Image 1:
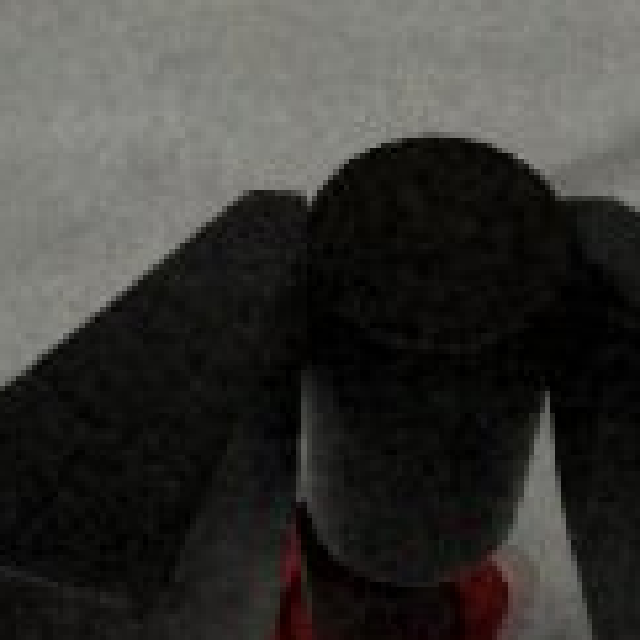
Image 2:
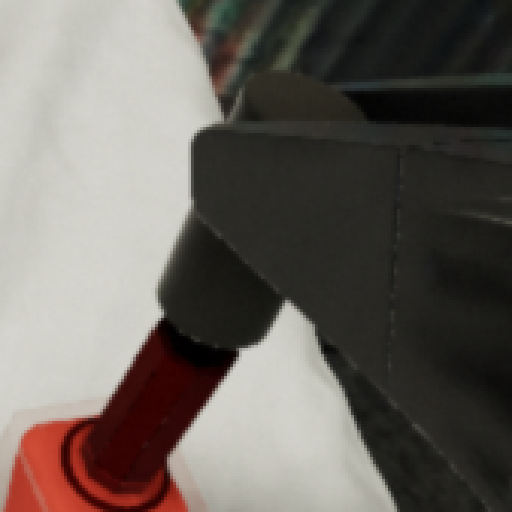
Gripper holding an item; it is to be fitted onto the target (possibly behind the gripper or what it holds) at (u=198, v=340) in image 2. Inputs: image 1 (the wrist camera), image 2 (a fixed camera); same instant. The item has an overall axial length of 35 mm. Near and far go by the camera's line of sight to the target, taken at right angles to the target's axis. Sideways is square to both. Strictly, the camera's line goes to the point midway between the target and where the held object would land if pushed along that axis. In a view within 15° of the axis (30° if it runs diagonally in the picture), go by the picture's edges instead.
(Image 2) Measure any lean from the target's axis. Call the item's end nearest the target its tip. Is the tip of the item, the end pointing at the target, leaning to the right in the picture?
Yes
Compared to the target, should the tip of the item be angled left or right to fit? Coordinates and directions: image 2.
Left.
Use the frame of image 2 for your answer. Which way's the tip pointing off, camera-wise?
Toward the camera.
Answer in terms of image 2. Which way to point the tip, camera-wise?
Away from the camera.
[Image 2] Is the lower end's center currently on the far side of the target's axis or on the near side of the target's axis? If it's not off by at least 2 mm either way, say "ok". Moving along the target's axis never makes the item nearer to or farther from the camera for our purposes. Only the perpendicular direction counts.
Far side
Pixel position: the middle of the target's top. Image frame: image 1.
[373, 524]
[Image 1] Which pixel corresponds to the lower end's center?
[413, 489]
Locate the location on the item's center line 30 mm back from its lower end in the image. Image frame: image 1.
[435, 278]
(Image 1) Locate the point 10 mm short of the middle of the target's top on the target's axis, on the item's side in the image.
[374, 483]
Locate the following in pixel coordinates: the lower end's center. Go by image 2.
[213, 307]
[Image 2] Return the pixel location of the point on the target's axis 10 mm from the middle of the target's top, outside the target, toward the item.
[228, 295]
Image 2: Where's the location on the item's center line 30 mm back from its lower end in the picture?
[295, 136]
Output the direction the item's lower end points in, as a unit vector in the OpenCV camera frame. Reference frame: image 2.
[-0.36, 0.60, 0.71]
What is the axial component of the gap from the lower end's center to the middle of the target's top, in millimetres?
3.6 mm
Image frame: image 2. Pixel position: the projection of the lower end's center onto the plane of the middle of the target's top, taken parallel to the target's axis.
[202, 323]
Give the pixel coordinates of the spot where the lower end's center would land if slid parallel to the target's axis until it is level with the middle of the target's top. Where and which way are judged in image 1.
[412, 504]
